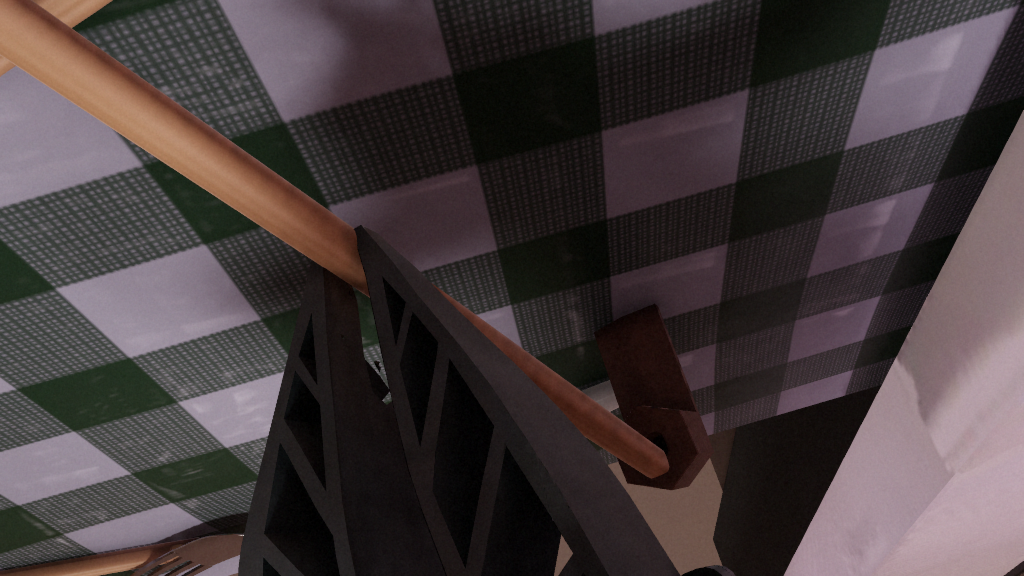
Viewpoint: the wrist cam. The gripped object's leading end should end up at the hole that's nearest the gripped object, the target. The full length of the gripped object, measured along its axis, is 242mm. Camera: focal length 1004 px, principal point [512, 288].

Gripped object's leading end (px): [657, 464]
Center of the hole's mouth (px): [652, 447]
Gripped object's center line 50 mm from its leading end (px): [565, 402]
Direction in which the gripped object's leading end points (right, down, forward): [0.47, 0.38, 0.80]
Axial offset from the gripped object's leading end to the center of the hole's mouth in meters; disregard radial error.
Unclear from nearly end-on: probably 0.0000 to 0.0160 m. A side view would settle it.
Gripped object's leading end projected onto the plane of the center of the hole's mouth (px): [668, 463]
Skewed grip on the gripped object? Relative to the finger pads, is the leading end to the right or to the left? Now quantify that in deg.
0 degrees
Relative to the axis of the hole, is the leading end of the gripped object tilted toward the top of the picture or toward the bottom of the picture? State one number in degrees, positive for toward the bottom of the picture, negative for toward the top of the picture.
15
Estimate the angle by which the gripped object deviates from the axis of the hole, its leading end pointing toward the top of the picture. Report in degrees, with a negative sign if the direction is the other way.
-15
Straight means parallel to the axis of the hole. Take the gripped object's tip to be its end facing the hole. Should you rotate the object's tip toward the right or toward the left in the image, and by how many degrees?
Toward the left, 7°
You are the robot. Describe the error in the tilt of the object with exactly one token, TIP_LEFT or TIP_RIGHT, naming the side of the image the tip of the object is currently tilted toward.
TIP_RIGHT
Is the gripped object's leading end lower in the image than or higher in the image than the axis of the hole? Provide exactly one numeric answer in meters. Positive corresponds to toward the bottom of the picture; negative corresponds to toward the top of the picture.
0.0040
